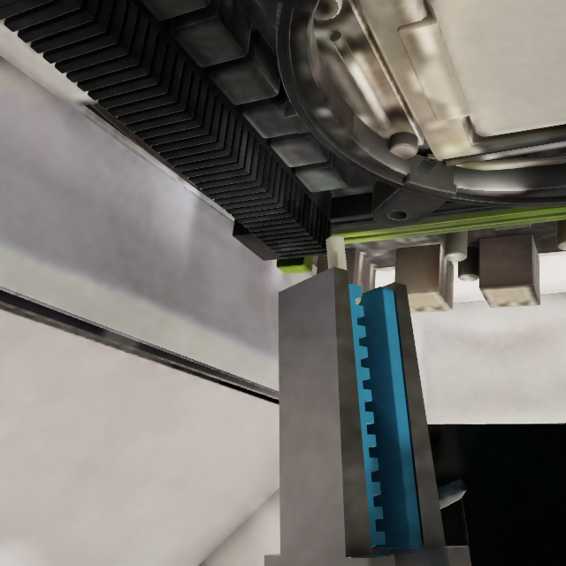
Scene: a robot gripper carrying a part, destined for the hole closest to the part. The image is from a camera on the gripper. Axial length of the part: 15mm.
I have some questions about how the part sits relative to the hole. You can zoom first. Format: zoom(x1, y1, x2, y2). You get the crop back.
zoom(220, 110, 420, 310)
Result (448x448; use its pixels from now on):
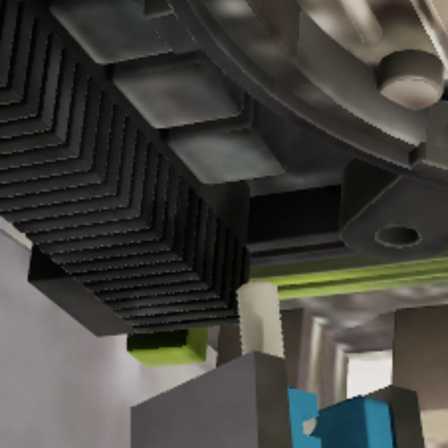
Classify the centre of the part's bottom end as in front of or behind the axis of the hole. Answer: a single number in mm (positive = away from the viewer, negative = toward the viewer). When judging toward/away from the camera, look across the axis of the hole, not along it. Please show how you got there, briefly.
Leading end at (256, 286), hole at (397, 237)
Gap along the axis ≈ 10.0 mm
Pushed straight in, it lands at (263, 192)
Its miss has a component of 39.2 px toward the viewer
Scale that way ≈ 4.63 px/mm
Offset = 39.2 / 4.63 = 8.5 mm
=> -8.5
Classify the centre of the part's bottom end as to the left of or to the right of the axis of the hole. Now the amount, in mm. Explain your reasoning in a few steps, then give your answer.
Leading end at (256, 286), hole at (397, 237)
Gap along the axis ≈ 10.0 mm
Pushed straight in, it lands at (263, 192)
Its miss has a component of 136.4 px to the left
Scale that way ≈ 10.14 px/mm
Offset = 136.4 / 10.14 = 13.5 mm
=> 13.5 mm left
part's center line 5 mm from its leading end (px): (261, 335)
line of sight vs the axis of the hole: 63 deg
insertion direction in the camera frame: [0.10, -0.94, 0.34]
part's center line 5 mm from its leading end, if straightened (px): (253, 335)
